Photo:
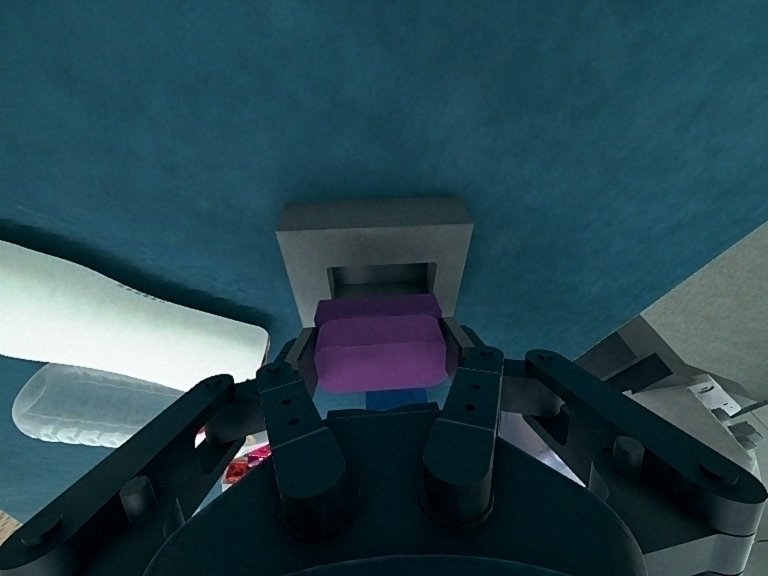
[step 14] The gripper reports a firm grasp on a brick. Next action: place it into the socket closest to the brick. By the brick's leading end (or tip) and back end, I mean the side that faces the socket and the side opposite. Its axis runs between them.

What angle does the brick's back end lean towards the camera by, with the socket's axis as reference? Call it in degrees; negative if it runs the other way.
+14
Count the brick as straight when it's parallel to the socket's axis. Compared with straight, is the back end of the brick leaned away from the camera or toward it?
Toward the camera
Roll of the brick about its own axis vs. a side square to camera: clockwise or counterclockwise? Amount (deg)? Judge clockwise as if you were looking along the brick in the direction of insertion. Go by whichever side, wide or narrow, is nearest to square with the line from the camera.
1 degree clockwise
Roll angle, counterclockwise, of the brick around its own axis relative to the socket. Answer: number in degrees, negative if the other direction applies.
+1
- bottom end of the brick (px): (378, 320)
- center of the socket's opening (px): (382, 285)
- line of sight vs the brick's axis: 35 degrees
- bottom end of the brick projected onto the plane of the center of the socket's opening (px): (375, 285)
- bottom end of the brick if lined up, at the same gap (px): (386, 320)
